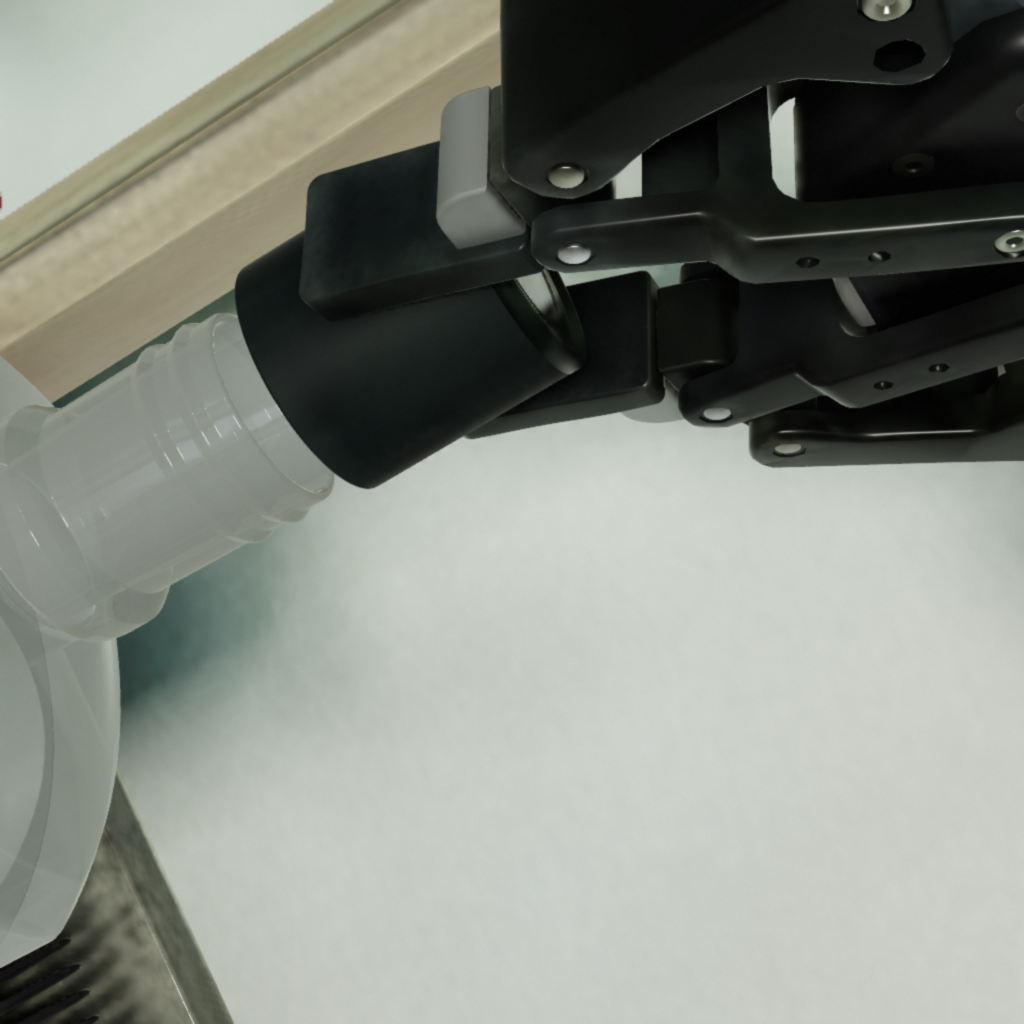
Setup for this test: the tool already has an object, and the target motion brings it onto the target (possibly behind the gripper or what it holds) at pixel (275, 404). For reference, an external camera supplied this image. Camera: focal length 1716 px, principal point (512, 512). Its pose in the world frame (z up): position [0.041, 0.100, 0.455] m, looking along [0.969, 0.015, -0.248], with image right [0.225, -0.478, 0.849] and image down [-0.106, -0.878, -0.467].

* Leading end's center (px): (310, 378)
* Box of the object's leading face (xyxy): [232, 267, 382, 490]
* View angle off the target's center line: 71°
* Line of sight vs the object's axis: 72°
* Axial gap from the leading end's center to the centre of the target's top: 6.3 mm
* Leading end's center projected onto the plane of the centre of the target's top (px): (278, 397)
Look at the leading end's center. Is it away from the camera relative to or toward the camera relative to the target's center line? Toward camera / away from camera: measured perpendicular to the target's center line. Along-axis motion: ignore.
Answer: Away
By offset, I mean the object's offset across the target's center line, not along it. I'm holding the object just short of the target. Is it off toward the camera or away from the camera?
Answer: It's off away from the camera.
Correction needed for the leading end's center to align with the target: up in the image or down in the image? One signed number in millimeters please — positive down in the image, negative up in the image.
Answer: +0.7
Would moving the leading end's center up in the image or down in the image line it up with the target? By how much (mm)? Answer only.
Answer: 0.7 mm down
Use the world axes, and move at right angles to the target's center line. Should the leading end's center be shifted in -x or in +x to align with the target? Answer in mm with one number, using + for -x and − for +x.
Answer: +3.3
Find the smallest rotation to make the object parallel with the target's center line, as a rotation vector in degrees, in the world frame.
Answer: [0, 0, 0]
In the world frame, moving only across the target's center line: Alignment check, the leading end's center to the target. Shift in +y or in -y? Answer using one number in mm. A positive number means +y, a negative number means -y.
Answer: -1.2
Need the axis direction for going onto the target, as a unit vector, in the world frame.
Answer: [0.00, 0.00, -1.00]
